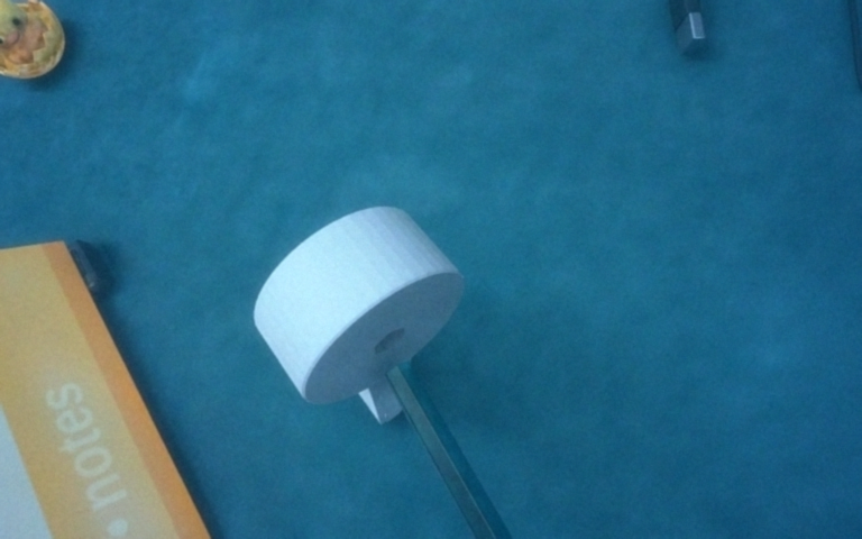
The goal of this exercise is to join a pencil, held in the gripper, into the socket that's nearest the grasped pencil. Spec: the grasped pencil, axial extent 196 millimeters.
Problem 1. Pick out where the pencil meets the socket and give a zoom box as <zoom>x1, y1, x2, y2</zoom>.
<zoom>280, 300, 500, 520</zoom>
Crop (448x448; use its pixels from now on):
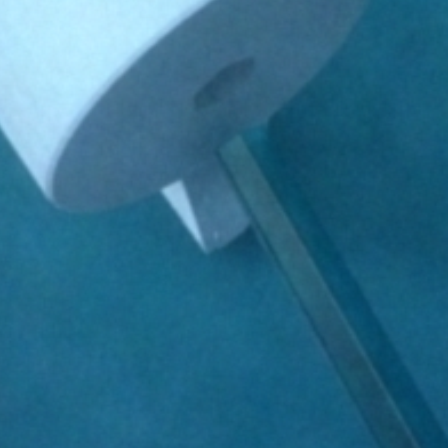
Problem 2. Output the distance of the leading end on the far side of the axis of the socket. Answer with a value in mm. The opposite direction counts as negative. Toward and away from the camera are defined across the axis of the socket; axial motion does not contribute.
+7.6
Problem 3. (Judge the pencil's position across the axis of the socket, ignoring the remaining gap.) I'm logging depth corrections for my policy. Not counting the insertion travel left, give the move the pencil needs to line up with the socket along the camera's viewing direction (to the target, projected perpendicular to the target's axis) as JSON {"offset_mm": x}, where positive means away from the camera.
{"offset_mm": -7.6}
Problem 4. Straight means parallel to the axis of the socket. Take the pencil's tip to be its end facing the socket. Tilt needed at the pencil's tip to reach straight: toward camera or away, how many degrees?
Toward, 3°
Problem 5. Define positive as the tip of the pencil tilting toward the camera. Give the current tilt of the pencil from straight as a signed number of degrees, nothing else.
-3
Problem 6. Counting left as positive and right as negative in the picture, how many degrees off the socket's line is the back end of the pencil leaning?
7°
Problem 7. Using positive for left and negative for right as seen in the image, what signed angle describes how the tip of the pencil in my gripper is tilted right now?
-7°
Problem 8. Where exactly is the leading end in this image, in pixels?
(239, 142)
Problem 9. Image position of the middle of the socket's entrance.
(224, 83)
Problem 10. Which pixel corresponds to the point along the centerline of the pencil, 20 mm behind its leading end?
(313, 272)
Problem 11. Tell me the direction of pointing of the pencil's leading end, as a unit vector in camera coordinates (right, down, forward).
[-0.50, -0.75, 0.44]
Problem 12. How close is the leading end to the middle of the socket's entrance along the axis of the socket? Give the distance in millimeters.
5.2 mm
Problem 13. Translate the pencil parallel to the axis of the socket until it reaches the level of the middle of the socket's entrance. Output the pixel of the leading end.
(217, 112)
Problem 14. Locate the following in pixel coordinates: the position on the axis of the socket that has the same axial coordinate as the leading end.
(248, 114)
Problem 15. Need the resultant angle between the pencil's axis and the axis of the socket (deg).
8
